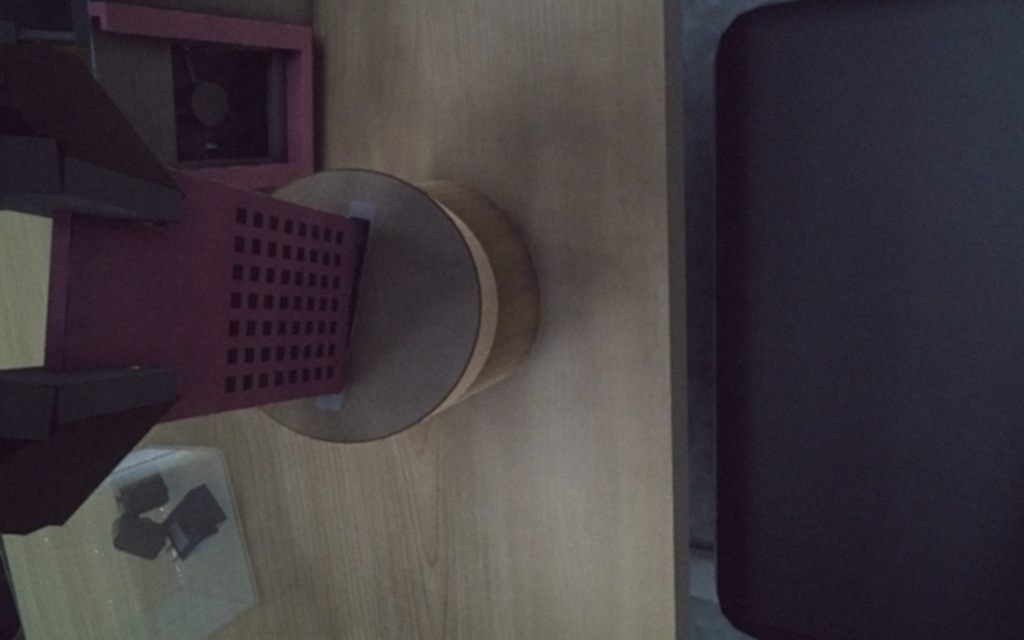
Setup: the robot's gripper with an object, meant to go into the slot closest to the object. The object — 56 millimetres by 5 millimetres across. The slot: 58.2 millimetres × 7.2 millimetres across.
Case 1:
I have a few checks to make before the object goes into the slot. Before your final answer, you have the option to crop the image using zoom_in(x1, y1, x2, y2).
zoom_in(0, 30, 500, 530)
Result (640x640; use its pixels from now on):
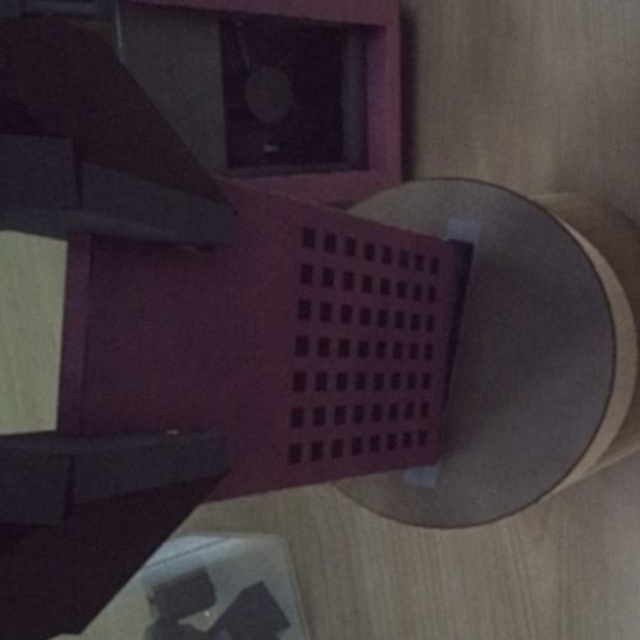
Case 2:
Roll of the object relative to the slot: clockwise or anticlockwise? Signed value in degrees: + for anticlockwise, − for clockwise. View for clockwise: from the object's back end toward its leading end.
+6
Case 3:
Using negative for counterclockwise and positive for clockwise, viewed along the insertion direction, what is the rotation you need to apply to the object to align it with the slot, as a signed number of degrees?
+6°
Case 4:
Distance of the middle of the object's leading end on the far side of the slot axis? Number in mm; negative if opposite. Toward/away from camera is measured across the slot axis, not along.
-0.1
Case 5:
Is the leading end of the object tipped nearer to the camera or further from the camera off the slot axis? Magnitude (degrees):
10° nearer
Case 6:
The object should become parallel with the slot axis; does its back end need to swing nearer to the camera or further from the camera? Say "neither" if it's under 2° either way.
nearer
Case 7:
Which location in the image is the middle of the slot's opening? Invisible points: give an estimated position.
(441, 353)
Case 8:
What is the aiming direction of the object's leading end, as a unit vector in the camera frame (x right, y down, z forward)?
[0.28, 0.01, 0.96]
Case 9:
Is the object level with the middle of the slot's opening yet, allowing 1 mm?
yes
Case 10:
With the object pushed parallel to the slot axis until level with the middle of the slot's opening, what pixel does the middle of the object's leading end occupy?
(442, 352)
